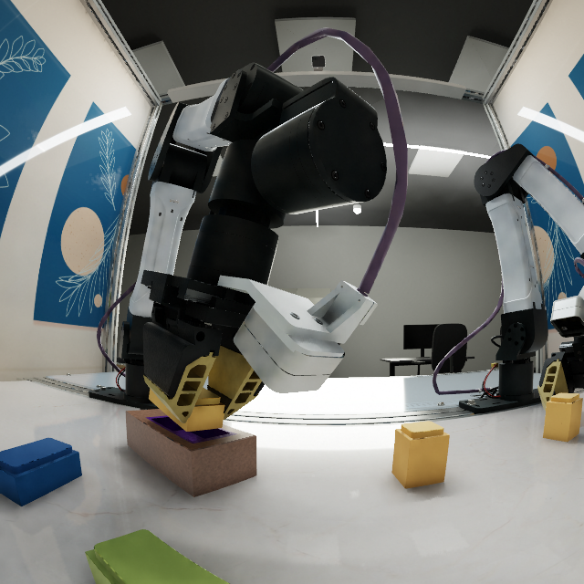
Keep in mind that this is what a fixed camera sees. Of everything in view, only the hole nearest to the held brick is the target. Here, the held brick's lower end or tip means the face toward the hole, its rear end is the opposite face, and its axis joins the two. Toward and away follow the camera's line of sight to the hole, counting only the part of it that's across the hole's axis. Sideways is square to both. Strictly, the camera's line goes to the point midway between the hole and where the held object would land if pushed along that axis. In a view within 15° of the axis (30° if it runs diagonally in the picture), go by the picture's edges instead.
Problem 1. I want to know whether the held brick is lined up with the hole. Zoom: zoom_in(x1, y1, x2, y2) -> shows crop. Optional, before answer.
zoom_in(90, 300, 270, 480)
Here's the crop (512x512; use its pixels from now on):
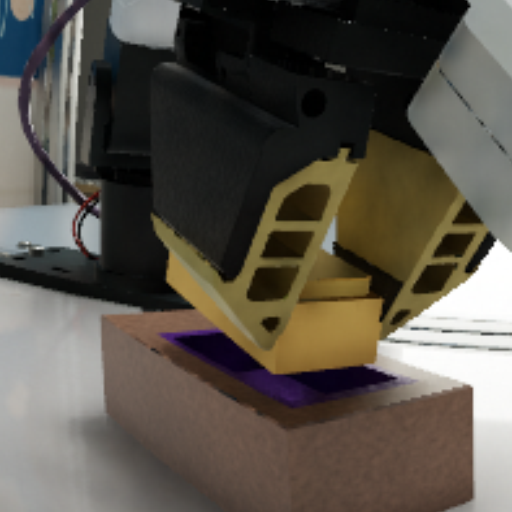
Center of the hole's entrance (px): (277, 359)
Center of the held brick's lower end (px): (262, 322)
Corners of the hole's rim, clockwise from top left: (171, 337), (268, 327), (400, 378), (289, 401)
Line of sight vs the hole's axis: 74°
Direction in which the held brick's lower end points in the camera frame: [-0.19, 0.98, -0.11]
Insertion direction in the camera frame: [-0.02, 0.98, -0.18]
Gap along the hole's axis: 12.2 mm
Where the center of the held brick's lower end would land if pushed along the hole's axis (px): (263, 363)
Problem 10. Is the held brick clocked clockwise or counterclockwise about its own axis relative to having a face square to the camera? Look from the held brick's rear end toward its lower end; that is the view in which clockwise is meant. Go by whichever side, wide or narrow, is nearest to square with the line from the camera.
Counterclockwise
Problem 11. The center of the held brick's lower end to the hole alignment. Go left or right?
Right
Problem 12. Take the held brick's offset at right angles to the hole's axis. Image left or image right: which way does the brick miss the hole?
Image left
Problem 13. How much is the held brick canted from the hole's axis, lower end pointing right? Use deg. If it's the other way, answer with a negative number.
-8
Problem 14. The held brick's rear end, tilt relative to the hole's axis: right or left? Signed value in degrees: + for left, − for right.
-8
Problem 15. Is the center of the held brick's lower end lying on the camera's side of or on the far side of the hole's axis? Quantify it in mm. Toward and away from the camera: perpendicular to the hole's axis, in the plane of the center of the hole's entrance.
Hard to tell from this view: probably between 13.0 mm to the camera's side and 1.0 mm to the camera's side. A closer look or another angle would help.
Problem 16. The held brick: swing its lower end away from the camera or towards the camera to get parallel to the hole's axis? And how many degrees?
Towards, 7°
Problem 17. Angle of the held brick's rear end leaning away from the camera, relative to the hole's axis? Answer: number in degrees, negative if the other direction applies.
-7
